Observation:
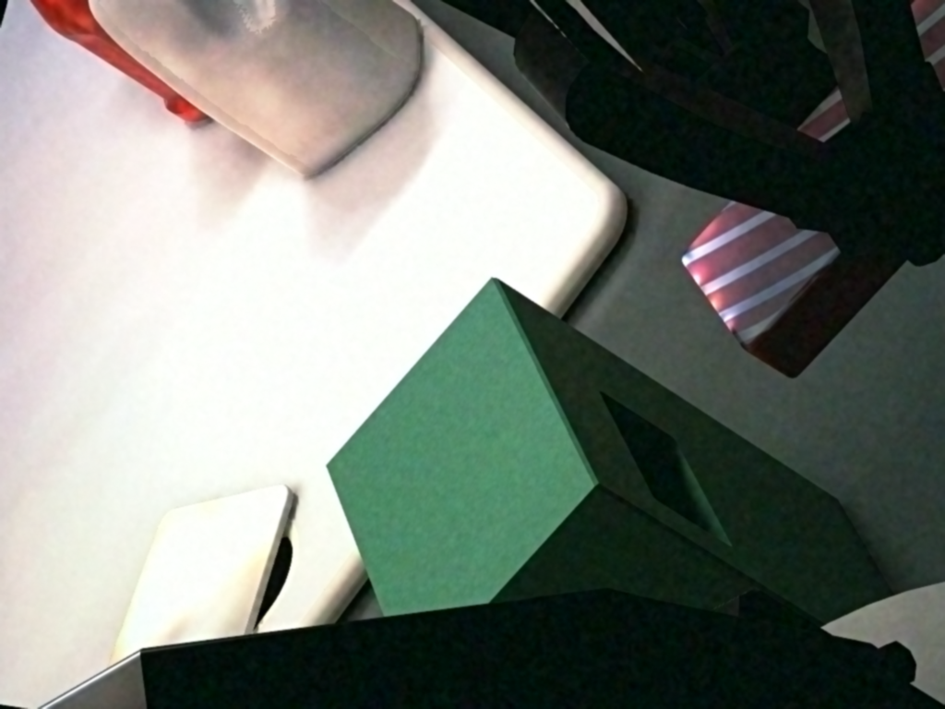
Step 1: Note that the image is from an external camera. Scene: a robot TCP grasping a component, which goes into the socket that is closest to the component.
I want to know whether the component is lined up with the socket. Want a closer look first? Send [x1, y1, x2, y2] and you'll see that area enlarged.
[385, 90, 945, 650]
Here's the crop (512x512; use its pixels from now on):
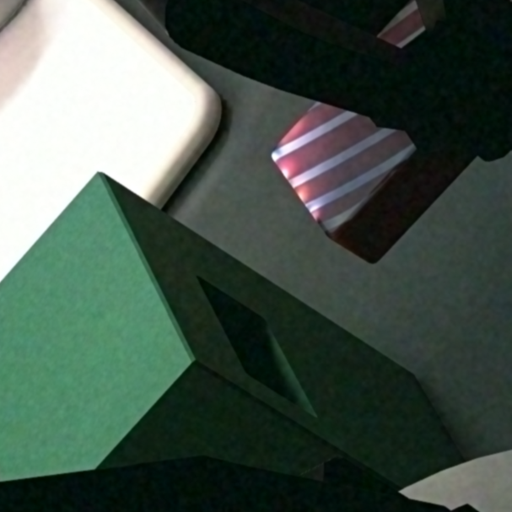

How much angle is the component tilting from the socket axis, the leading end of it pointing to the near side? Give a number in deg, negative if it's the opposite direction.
1

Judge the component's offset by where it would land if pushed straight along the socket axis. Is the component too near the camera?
No

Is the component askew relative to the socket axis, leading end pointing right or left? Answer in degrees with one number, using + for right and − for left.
-1

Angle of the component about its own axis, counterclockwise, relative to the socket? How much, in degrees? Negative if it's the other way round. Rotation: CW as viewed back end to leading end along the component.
9
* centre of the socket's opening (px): (255, 345)
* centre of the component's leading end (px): (319, 210)
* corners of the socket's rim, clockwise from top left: (194, 273), (264, 318), (318, 418), (246, 373)
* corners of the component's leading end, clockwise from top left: (267, 153), (311, 180), (373, 268), (329, 241)
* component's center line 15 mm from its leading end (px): (382, 143)
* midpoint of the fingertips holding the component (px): (455, 107)
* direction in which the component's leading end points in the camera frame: [-0.65, 0.72, 0.25]
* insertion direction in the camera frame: [-0.64, 0.72, 0.27]
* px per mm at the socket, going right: 6.2
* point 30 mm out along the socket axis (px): (379, 210)
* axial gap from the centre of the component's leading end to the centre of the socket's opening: 22 mm
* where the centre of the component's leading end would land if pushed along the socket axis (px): (232, 306)
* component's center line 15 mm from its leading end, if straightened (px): (381, 142)
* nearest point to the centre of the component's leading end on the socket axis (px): (344, 247)
